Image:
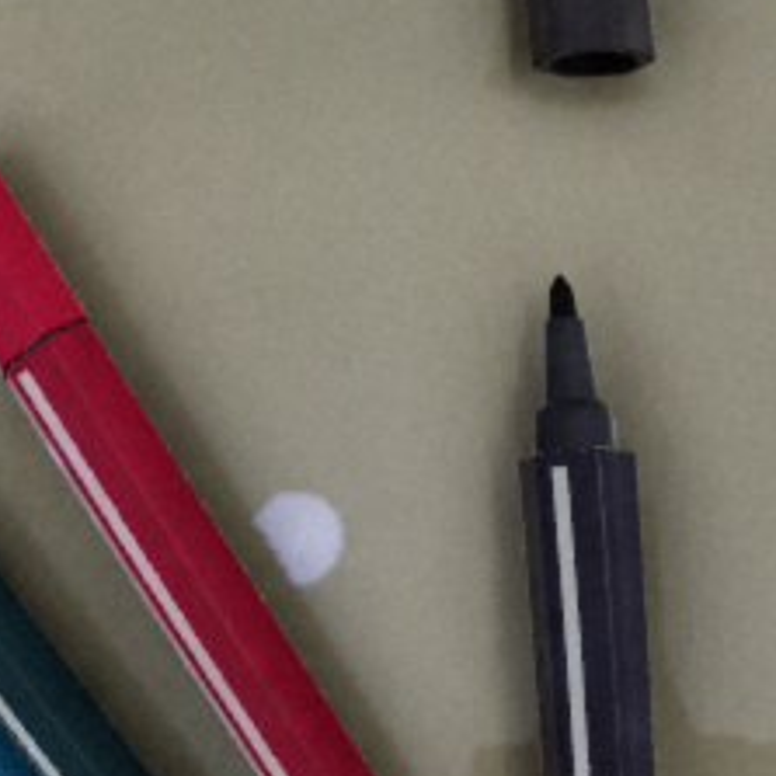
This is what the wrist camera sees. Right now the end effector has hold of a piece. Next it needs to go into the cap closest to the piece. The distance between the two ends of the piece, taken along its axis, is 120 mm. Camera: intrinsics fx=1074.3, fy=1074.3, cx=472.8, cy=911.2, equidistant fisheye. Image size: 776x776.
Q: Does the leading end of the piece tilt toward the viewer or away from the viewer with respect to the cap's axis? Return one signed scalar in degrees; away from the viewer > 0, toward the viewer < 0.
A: 8

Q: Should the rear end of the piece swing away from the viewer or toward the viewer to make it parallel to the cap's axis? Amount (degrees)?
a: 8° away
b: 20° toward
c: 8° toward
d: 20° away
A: a

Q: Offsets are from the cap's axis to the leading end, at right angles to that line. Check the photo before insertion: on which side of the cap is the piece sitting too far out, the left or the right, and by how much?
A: The left, 5 mm

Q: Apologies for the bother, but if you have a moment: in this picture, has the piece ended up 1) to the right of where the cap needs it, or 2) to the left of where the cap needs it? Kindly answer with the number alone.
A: 2

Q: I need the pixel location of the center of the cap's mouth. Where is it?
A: x=593, y=64

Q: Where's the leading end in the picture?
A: x=559, y=274

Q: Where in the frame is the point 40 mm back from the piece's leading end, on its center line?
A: x=593, y=687

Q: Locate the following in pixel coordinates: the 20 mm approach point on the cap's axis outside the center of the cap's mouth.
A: x=612, y=259

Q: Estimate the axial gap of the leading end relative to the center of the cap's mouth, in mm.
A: 21 mm

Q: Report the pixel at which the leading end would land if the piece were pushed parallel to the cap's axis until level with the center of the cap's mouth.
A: x=539, y=66
